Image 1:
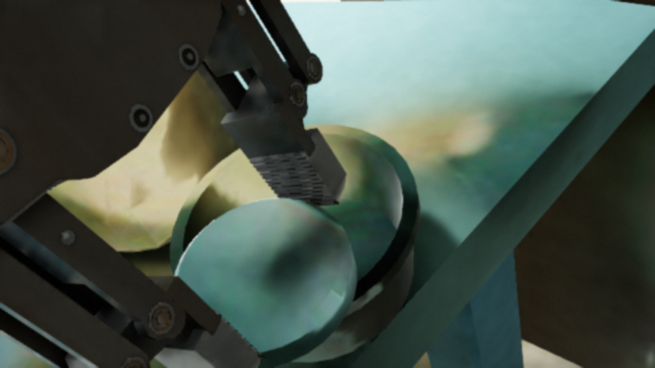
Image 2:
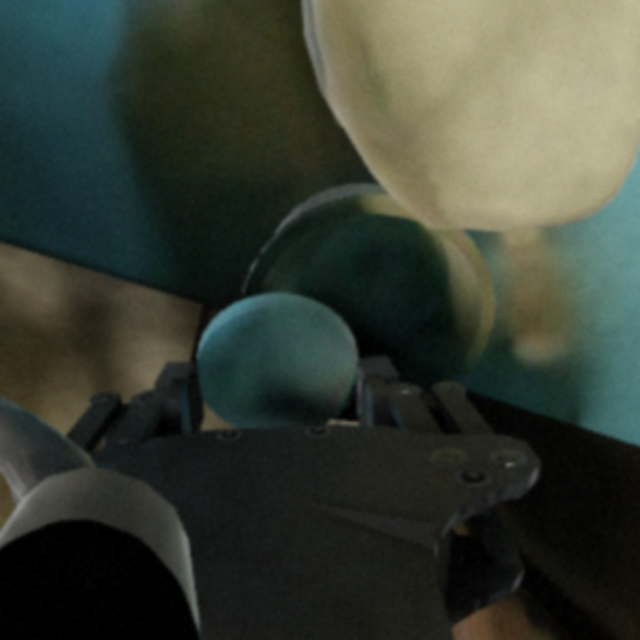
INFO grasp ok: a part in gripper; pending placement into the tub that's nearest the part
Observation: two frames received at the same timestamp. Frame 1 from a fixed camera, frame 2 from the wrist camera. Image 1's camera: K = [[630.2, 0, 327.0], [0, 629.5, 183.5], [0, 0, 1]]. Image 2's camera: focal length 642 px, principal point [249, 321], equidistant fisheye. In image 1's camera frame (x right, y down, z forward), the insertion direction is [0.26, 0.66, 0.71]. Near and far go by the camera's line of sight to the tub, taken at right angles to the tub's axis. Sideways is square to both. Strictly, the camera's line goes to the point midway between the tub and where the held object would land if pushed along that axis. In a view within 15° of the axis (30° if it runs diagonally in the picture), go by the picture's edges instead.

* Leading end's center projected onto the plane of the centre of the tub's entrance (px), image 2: [277, 348]
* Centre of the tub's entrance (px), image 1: [289, 214]
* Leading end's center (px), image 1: [271, 289]
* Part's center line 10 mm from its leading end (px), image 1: [259, 266]
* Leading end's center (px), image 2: [277, 357]
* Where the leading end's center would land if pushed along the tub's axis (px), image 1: [276, 297]
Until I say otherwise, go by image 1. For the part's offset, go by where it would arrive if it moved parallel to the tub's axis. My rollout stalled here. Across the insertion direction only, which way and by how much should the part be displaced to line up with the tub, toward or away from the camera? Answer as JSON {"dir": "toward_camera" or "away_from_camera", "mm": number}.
{"dir": "away_from_camera", "mm": 23.4}
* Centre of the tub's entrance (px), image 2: [369, 322]
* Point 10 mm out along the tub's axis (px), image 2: [373, 341]
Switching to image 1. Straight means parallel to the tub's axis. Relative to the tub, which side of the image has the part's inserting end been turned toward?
Left
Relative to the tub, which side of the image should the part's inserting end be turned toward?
Right
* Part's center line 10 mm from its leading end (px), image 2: [277, 379]
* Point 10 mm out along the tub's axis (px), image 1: [278, 190]
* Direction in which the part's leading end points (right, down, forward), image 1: [0.21, 0.66, 0.72]
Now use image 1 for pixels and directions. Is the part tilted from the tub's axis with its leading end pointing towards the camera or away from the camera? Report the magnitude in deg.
Away, 1°
